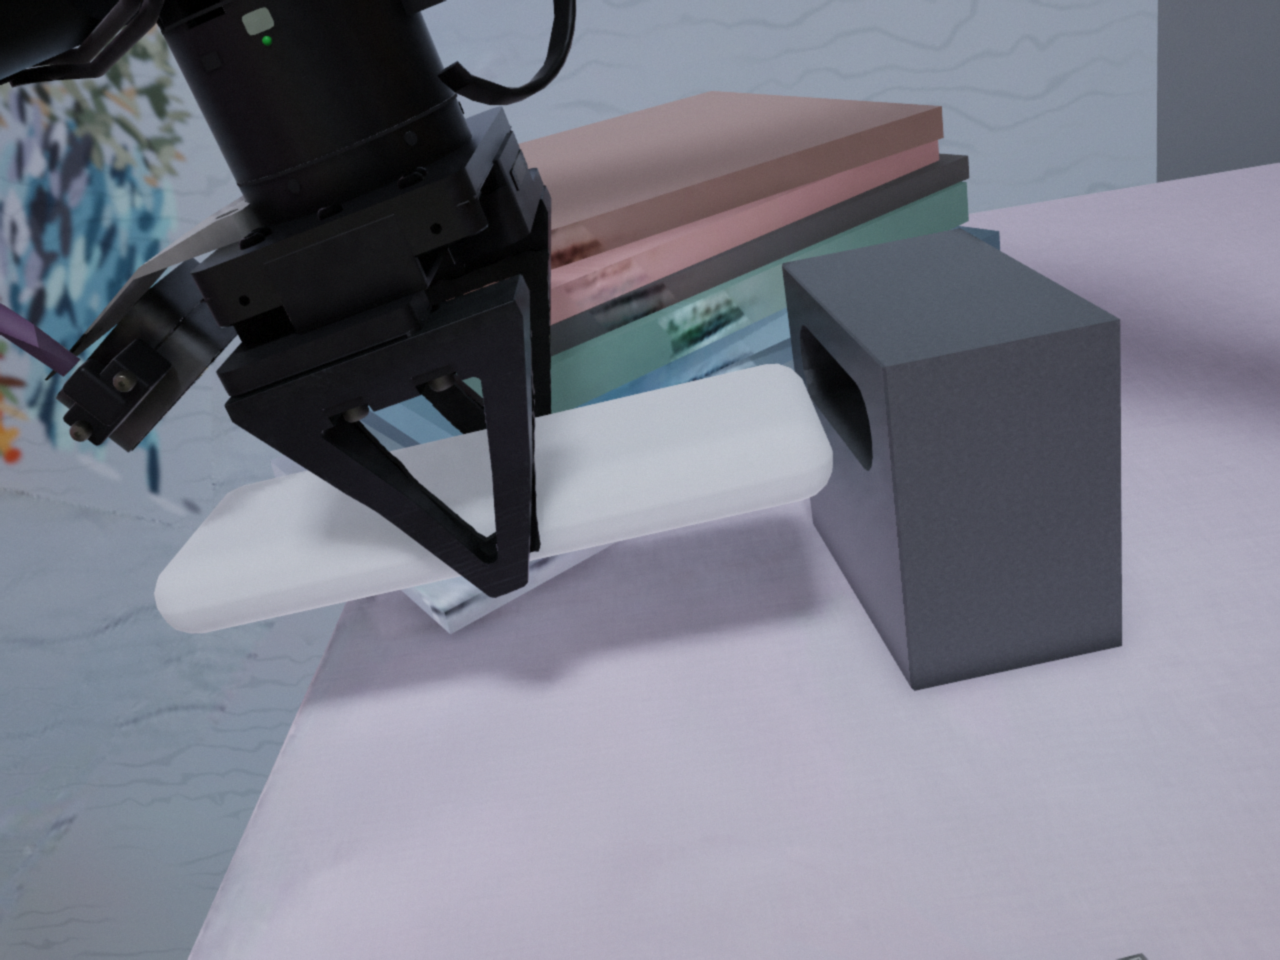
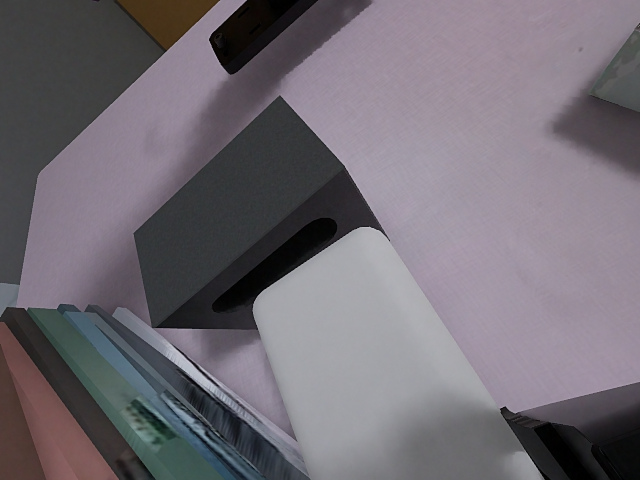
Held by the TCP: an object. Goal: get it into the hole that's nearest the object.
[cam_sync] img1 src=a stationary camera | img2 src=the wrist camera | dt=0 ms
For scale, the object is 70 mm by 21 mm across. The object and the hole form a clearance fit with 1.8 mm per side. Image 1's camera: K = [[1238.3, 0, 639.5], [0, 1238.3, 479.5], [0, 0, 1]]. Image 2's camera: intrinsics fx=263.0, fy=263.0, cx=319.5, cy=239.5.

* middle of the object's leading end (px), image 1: (819, 419)
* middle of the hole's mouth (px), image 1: (833, 393)
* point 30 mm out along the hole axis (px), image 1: (729, 414)
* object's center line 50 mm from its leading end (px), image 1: (639, 460)
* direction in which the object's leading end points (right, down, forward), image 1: [0.97, -0.22, -0.08]
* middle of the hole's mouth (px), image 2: (275, 269)
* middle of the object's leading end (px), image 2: (309, 262)
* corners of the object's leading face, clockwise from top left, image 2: (254, 293), (359, 222), (366, 229), (268, 294)
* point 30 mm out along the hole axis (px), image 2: (303, 324)
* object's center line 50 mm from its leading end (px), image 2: (363, 373)
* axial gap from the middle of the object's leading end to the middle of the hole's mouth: 8.4 mm
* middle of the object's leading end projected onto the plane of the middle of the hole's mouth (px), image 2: (300, 248)
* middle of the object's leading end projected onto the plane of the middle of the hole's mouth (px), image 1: (849, 413)

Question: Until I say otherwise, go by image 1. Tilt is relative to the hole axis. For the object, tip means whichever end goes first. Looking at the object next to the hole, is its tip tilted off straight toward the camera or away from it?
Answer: Its tip is tilted off toward the camera.

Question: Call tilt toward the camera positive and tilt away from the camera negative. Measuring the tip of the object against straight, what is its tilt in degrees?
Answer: +8°

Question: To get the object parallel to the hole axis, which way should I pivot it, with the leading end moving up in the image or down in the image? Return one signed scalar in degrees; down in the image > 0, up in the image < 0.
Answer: 1

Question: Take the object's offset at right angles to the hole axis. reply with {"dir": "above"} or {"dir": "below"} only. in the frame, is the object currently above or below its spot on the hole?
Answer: {"dir": "below"}

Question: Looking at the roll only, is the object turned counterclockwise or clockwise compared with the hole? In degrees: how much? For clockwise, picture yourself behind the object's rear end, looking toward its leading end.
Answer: counterclockwise, 3 deg

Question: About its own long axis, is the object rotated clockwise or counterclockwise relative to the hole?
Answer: counterclockwise

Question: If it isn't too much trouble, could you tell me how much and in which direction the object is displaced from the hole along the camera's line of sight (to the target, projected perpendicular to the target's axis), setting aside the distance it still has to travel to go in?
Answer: 14.8 mm toward the camera

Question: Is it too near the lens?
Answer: Yes

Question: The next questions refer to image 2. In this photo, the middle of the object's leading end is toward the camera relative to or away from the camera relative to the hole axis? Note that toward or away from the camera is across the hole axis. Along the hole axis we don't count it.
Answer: toward

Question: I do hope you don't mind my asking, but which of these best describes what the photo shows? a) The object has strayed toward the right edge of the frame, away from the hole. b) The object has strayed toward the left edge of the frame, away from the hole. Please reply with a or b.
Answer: a

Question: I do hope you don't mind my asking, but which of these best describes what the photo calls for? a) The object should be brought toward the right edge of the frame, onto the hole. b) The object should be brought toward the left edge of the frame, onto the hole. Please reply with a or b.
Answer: b
